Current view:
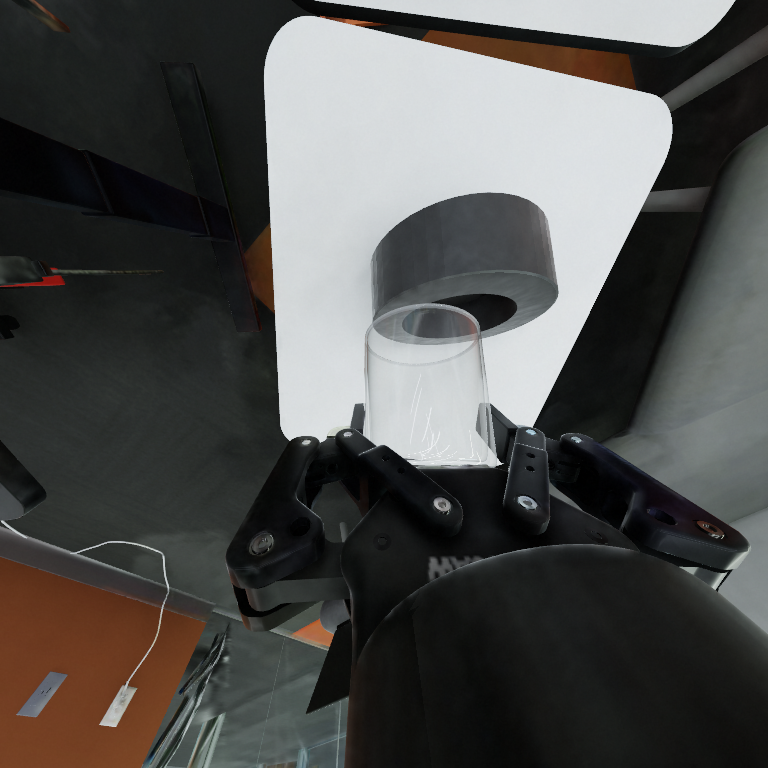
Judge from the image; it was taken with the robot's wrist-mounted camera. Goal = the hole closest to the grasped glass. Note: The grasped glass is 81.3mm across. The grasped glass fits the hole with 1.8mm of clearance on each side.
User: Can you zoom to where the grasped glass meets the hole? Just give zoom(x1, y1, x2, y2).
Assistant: zoom(250, 170, 640, 560)
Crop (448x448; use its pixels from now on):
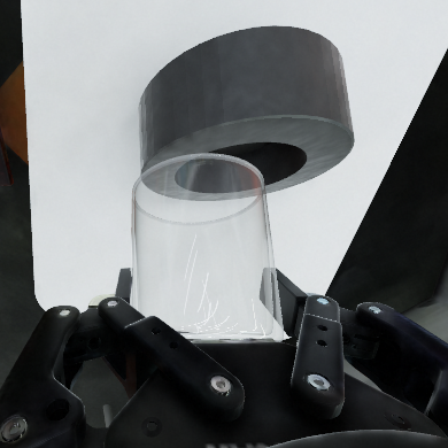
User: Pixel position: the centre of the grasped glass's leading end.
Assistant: (195, 195)
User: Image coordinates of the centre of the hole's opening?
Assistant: (236, 173)
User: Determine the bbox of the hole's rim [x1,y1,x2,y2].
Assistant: [174, 142, 307, 193]
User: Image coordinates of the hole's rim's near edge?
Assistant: (239, 144)
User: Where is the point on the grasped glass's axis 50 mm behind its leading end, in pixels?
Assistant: (200, 271)
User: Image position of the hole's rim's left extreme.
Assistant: (175, 181)
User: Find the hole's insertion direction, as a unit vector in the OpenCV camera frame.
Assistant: [-0.04, -0.99, 0.13]
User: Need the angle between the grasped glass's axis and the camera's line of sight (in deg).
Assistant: 59°
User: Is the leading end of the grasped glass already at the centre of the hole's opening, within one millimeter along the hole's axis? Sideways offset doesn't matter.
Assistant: no
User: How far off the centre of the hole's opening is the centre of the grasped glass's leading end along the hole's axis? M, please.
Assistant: 0.0177 m
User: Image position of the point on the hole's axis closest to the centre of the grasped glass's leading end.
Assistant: (238, 198)
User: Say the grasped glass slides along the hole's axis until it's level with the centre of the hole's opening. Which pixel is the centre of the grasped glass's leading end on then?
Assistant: (194, 168)
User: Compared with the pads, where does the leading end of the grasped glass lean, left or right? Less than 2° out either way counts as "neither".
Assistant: neither
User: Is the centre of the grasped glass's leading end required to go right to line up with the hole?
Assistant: yes
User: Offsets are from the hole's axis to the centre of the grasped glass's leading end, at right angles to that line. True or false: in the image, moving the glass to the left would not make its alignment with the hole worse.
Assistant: False
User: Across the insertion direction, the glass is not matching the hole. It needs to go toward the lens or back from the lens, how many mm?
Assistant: Back from the lens, 18.4 mm.
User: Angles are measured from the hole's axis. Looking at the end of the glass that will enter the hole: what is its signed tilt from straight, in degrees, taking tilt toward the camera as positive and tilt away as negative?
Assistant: -14°
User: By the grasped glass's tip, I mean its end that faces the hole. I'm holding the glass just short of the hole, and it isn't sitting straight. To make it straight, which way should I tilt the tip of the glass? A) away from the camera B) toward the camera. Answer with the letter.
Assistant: B
